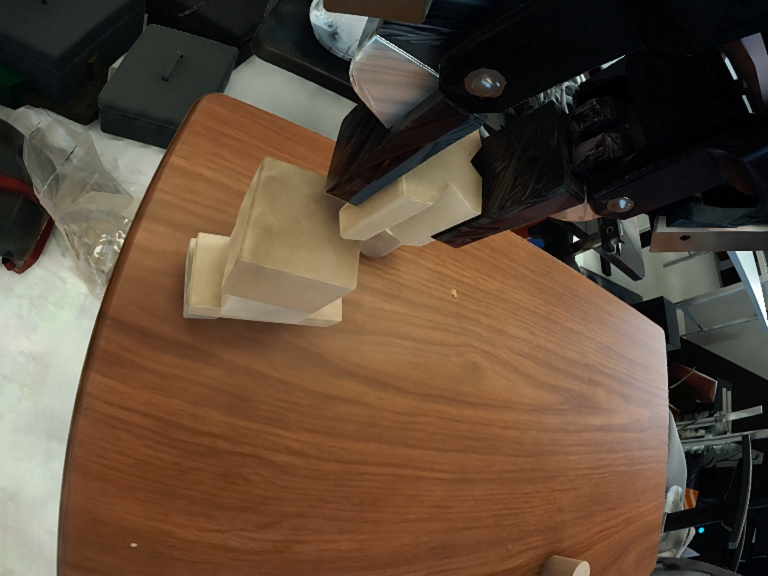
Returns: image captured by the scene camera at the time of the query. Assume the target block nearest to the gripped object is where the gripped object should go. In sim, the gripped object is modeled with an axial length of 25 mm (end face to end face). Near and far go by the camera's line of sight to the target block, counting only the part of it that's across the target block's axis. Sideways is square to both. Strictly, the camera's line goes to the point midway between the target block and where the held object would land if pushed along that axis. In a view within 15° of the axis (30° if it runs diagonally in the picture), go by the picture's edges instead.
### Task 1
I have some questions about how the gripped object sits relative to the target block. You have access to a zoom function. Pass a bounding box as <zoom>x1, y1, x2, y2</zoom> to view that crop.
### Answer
<zoom>120, 0, 470, 350</zoom>
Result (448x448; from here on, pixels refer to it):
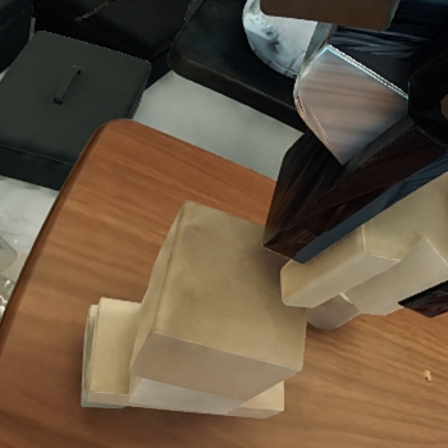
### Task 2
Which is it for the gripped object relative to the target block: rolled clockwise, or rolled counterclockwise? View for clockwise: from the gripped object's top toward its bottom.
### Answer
Counterclockwise
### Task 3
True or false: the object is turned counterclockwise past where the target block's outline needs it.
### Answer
True
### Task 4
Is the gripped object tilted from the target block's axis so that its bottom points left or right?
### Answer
Left
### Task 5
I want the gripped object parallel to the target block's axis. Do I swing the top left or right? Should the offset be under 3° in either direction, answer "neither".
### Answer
Left
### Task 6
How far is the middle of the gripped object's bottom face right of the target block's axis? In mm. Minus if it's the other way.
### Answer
+8.2
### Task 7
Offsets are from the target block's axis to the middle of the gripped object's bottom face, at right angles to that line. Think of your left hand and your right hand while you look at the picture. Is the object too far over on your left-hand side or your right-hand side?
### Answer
It's too far over on the right-hand side.
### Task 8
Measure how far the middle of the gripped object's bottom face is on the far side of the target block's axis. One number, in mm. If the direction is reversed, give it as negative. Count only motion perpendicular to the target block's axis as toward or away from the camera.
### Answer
+14.8
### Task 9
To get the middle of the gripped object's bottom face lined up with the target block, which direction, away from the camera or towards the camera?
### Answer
Towards
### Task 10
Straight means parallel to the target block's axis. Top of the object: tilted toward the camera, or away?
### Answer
Toward
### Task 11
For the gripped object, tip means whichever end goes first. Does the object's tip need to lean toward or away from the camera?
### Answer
It needs to lean toward the camera.
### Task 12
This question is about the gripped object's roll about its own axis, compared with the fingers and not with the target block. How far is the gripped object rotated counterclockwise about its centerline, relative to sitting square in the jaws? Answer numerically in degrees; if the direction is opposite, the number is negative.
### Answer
+15
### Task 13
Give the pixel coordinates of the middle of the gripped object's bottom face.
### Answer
(332,252)
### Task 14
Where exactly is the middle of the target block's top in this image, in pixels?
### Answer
(242,281)
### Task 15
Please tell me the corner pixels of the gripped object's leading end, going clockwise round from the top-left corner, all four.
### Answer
(276,187), (374,210), (386,316), (281,305)
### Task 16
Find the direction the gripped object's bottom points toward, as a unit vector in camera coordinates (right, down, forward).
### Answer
[-0.55, 0.18, 0.82]
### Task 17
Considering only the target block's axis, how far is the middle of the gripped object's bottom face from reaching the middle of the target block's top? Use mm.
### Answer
7.2 mm
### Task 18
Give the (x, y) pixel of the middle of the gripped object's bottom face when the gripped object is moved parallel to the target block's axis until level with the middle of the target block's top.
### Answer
(315,267)
